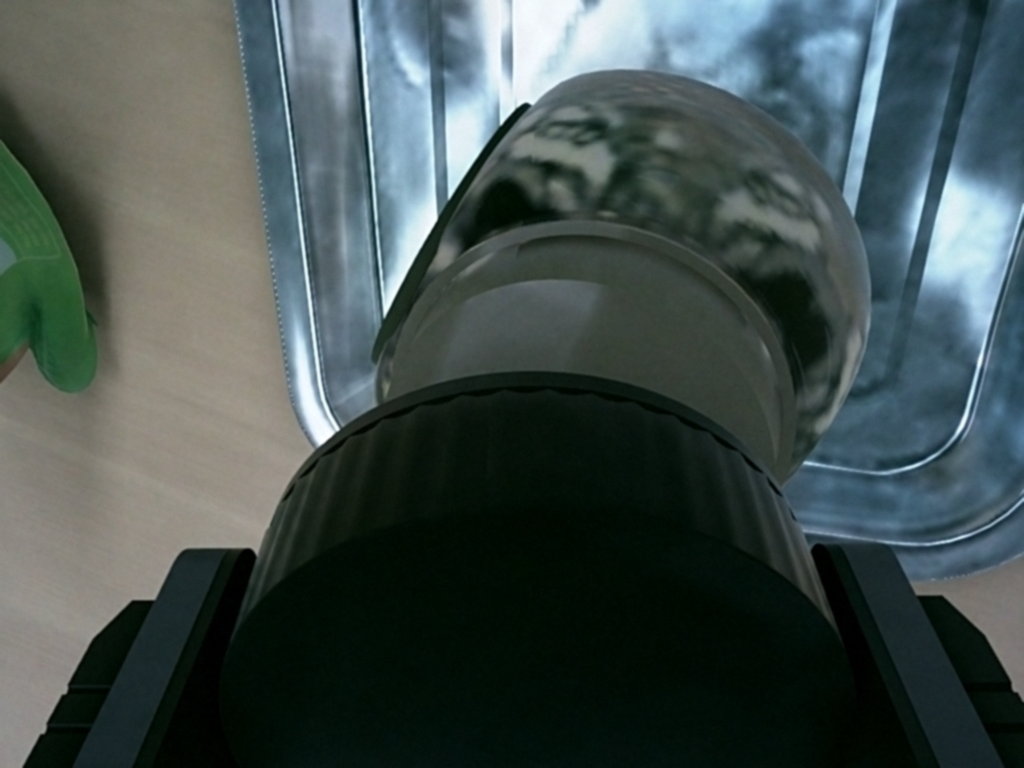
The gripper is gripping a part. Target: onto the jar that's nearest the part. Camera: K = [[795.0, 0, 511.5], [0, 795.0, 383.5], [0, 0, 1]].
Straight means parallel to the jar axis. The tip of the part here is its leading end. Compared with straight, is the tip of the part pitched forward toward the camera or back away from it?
The tip is pitched forward toward the camera.

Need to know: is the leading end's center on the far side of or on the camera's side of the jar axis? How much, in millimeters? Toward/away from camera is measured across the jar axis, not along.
far side, 5.4 mm

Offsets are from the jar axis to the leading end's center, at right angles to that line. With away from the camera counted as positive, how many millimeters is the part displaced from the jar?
5.4 mm

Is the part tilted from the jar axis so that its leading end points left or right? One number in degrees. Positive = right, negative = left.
-14

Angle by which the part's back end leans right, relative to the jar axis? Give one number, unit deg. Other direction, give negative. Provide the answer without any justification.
14

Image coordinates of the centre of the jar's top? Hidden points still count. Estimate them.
(566, 468)

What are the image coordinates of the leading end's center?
(532, 592)

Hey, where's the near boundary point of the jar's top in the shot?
(626, 288)

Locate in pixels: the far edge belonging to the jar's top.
(519, 610)

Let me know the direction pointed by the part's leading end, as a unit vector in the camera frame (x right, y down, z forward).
[0.02, -0.54, 0.84]

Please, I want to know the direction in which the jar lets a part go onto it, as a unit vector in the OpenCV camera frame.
[0.24, -0.43, 0.87]

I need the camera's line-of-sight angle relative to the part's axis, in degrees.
48°

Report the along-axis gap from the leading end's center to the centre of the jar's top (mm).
19.6 mm

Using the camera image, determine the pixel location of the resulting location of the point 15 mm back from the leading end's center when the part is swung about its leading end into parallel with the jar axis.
(500, 687)

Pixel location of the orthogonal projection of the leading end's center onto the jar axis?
(536, 556)

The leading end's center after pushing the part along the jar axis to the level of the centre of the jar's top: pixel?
(562, 500)
